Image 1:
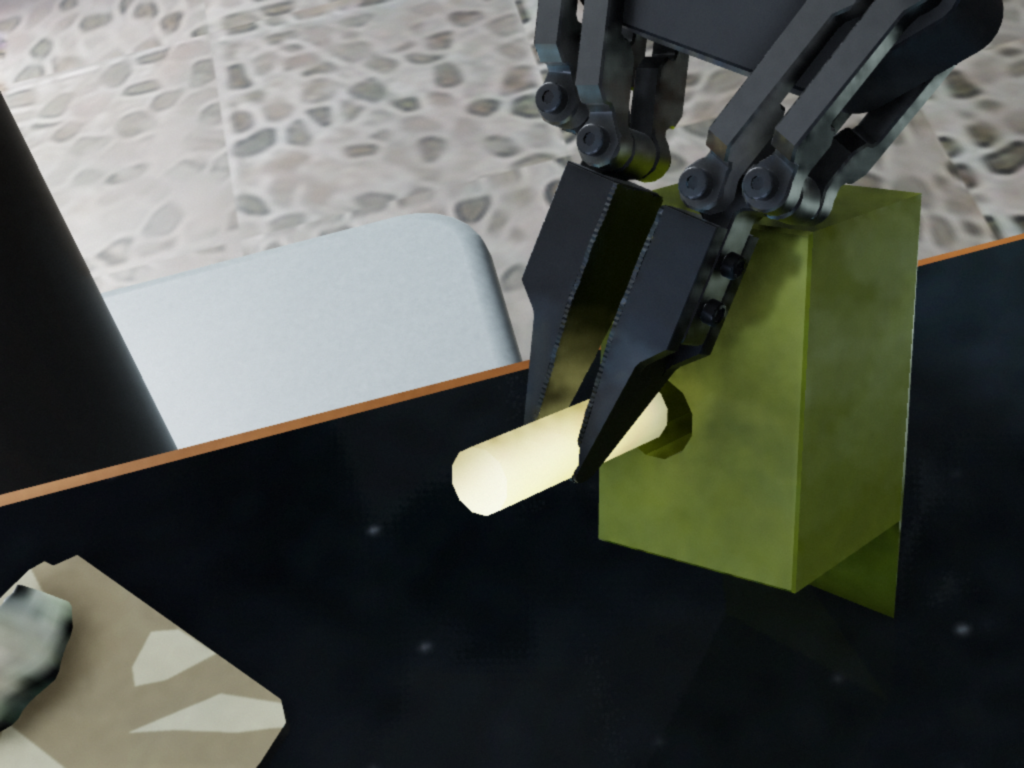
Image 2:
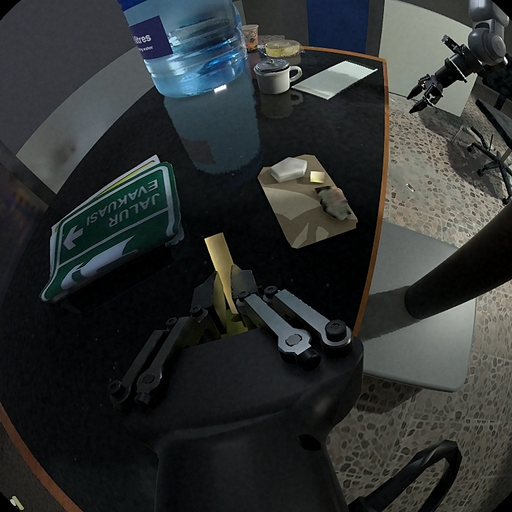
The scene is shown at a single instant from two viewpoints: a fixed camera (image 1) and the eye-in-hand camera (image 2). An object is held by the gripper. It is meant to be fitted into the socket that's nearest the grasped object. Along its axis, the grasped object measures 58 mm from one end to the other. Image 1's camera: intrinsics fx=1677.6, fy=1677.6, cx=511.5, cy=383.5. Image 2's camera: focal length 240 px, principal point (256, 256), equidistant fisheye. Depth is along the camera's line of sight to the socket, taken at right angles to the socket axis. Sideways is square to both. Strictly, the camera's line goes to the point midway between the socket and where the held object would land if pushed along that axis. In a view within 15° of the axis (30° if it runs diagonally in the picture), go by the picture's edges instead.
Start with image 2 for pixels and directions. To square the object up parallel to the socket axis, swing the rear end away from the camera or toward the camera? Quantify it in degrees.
away, 1 degree

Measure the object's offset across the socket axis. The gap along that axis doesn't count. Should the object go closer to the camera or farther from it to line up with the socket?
Farther

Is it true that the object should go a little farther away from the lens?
Yes

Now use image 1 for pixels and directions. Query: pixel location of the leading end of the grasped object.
(641, 411)

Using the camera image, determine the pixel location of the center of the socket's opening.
(656, 417)

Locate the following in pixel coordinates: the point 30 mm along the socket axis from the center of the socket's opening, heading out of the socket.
(579, 452)

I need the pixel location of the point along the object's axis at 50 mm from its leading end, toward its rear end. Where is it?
(504, 470)

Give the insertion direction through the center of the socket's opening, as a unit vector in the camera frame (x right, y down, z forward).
[0.60, -0.23, 0.76]

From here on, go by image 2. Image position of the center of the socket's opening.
(243, 316)

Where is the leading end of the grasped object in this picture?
(240, 309)

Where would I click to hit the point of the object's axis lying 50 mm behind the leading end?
(217, 246)

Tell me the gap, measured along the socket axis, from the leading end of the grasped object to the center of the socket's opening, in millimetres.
6.8 mm

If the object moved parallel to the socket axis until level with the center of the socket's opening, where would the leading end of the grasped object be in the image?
(243, 317)

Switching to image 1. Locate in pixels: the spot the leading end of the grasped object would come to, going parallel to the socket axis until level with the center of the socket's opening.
(657, 403)

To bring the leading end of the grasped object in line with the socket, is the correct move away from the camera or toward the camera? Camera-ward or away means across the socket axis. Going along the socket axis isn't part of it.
away

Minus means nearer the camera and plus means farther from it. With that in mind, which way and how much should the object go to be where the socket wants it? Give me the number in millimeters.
+2.0 mm
